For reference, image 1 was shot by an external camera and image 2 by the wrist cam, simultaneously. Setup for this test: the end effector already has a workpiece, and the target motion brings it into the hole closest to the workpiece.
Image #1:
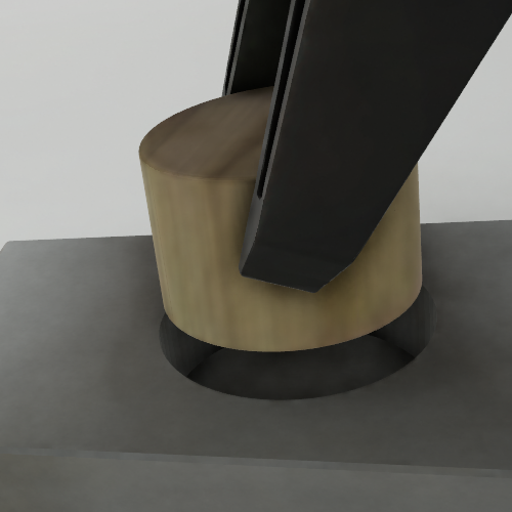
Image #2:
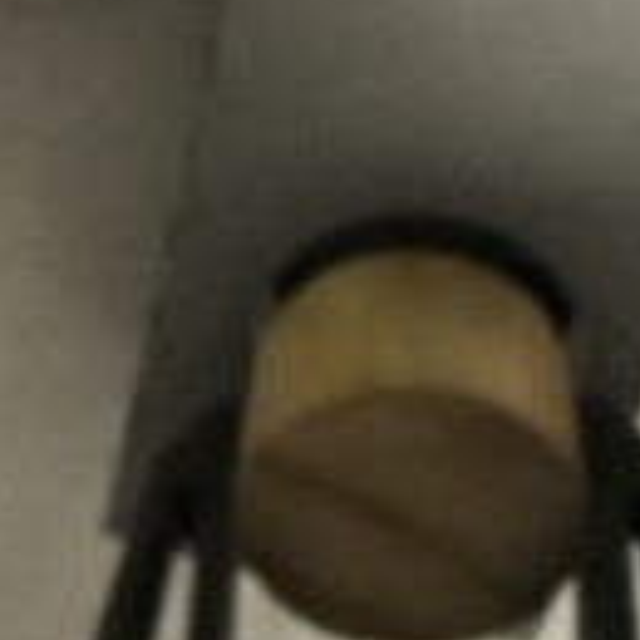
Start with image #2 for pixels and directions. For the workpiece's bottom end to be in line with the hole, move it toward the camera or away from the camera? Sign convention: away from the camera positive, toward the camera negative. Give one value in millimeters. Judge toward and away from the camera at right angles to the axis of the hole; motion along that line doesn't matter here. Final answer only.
+0.1
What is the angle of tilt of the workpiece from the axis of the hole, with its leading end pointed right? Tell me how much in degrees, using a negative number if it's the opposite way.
-3
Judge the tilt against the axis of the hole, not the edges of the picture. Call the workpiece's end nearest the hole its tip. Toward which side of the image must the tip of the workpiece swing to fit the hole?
Right
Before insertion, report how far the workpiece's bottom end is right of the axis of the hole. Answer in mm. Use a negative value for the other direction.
-0.5
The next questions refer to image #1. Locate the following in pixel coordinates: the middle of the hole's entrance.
[292, 318]
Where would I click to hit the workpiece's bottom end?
[288, 288]
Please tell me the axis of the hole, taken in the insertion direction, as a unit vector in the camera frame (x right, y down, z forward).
[0.23, 0.84, 0.50]
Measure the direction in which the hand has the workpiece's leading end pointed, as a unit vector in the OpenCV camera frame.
[0.22, 0.87, 0.45]
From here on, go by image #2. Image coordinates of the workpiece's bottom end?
[409, 381]
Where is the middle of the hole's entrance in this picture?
[416, 354]
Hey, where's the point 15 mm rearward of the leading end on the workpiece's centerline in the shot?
[409, 480]
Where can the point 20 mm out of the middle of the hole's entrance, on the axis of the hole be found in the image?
[405, 480]
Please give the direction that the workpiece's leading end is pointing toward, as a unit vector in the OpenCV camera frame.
[0.07, -0.50, 0.87]
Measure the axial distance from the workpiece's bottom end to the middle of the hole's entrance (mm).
4.9
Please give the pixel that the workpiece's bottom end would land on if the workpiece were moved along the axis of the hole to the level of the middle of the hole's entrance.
[412, 353]
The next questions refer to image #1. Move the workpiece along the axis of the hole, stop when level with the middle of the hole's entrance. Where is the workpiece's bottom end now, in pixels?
[291, 320]
